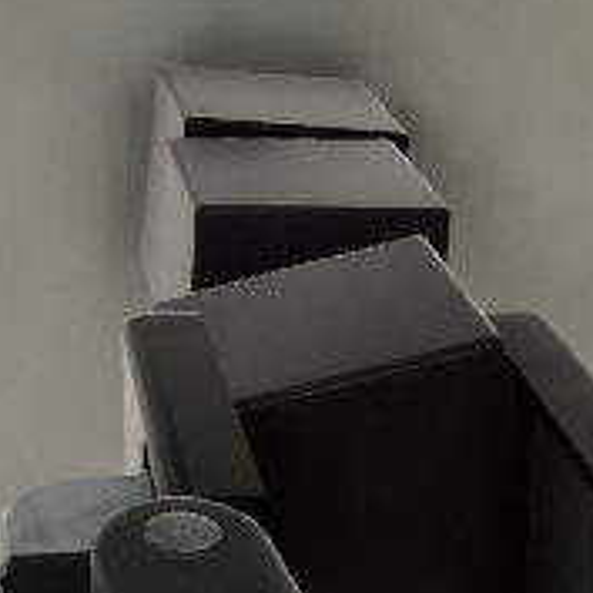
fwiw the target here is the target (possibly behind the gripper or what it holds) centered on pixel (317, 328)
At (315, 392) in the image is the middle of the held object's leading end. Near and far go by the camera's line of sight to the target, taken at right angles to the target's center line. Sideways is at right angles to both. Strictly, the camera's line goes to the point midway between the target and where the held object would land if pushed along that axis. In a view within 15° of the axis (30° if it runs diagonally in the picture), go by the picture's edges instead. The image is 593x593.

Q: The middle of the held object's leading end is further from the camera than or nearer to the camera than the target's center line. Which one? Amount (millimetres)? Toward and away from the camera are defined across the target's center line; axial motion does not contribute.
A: nearer, 2.1 mm
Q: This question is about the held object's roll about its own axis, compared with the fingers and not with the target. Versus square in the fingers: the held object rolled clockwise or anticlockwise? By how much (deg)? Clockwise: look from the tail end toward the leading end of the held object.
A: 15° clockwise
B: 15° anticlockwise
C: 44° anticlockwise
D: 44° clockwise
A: B
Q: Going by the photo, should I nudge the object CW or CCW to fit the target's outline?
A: Nudge it 16° CW.
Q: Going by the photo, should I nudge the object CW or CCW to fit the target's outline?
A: Nudge it 16° CW.
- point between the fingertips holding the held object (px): (326, 411)
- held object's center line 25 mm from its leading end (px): (377, 519)
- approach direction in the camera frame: [0.01, -0.25, 0.97]
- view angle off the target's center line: 25°
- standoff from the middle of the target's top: 16.9 mm
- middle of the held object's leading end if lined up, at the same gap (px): (353, 397)
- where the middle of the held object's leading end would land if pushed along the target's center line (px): (282, 323)
